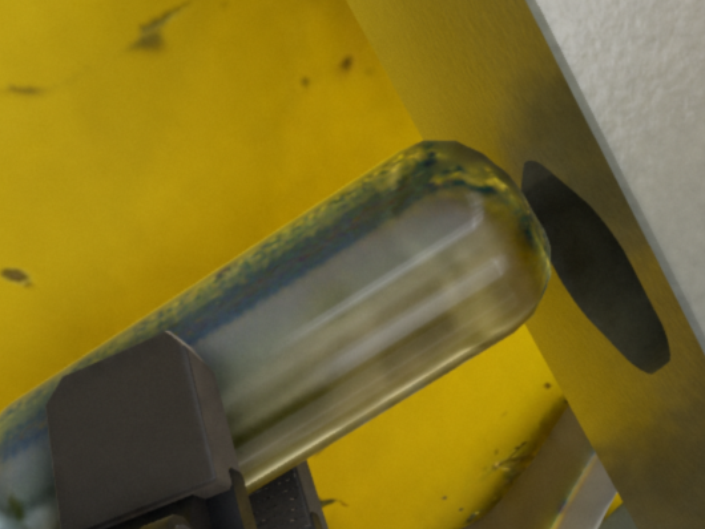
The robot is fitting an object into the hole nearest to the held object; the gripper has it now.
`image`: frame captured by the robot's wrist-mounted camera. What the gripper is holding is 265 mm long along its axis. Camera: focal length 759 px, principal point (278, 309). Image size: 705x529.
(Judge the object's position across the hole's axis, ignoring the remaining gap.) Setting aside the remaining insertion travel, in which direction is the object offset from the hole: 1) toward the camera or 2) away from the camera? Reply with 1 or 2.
2
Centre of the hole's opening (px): (587, 268)
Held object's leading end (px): (516, 205)
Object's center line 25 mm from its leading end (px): (352, 308)
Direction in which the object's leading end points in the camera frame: [0.84, -0.54, -0.09]
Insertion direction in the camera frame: [0.86, -0.51, -0.10]
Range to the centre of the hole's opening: 9.8 cm
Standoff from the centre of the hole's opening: 2 mm
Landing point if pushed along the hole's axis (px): (527, 199)
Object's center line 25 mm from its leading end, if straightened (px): (349, 303)
